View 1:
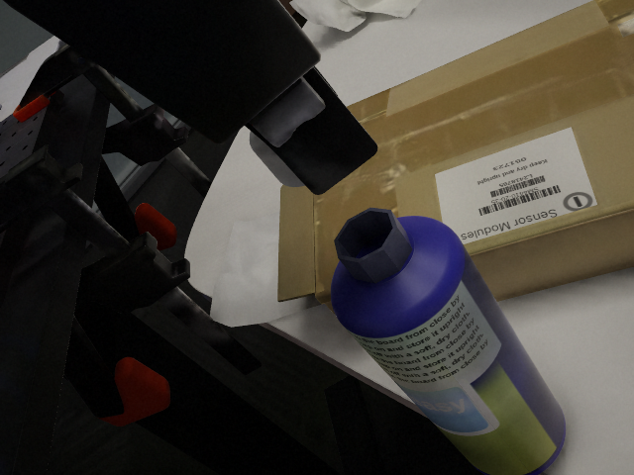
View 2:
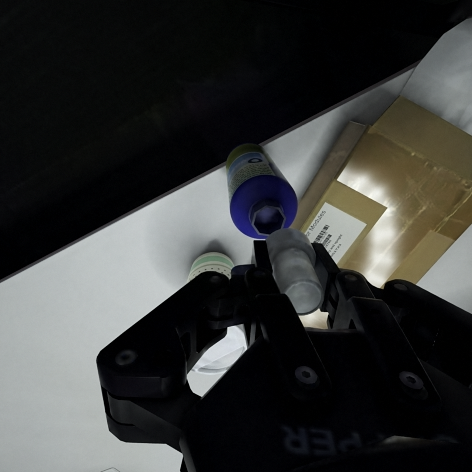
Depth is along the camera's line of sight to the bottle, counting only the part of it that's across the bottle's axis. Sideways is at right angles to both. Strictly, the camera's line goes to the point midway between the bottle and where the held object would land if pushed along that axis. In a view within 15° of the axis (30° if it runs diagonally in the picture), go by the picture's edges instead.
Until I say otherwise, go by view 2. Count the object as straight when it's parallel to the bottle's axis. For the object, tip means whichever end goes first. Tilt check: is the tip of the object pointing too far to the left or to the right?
right

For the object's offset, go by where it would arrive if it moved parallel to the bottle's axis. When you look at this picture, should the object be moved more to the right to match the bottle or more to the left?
left

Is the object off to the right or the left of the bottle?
It's off to the right.

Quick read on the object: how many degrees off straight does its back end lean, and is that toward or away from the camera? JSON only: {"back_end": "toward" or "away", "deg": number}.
{"back_end": "toward", "deg": 4.4}

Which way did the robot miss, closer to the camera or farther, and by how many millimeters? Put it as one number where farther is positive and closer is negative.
+4.9 mm
